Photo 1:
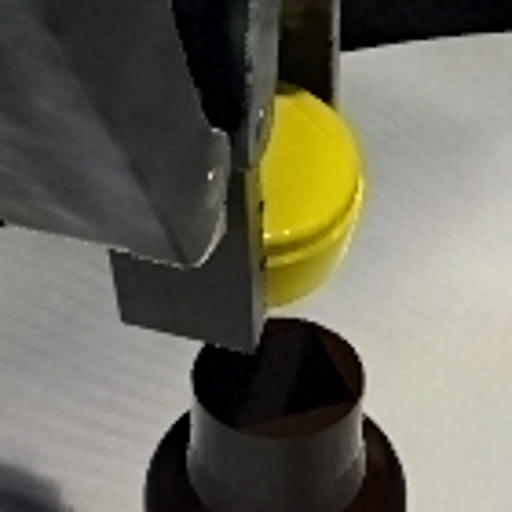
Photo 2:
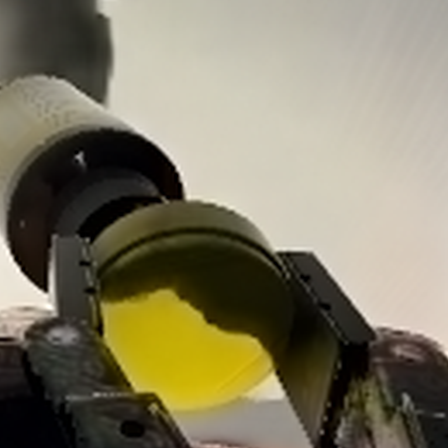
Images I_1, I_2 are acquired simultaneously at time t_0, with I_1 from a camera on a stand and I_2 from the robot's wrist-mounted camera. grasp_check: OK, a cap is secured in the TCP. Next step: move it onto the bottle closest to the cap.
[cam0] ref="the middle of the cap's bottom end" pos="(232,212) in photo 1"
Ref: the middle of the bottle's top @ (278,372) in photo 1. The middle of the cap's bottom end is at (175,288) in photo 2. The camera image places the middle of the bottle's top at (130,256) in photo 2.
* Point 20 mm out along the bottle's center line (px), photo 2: (162,291)
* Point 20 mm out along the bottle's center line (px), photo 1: (280,279)
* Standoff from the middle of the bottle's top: 34.2 mm
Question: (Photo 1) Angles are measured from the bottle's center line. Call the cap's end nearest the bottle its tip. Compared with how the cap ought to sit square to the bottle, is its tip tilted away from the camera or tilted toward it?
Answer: Away from the camera
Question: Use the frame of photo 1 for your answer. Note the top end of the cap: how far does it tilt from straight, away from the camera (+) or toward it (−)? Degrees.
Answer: -15°
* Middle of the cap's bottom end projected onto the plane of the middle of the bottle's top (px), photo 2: (119,227)
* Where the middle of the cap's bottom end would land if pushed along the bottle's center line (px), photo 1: (232,377)
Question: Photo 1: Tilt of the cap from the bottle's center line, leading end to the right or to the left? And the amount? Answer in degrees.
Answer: Left, 6°
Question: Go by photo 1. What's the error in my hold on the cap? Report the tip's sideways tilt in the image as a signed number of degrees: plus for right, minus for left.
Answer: -6°
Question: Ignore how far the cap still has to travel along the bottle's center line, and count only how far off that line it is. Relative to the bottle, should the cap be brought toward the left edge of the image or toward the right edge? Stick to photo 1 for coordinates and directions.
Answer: It should be brought toward the right edge.
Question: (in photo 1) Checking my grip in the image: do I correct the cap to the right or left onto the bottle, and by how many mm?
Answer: Right, 8.3 mm
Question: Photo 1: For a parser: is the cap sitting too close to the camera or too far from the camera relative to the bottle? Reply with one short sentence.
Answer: It is too close to the camera.
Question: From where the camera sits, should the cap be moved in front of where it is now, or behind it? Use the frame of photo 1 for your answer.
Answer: behind
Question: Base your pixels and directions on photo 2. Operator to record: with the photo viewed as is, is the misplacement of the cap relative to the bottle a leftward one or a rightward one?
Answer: Leftward
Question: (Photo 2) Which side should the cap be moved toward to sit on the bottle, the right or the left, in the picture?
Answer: right
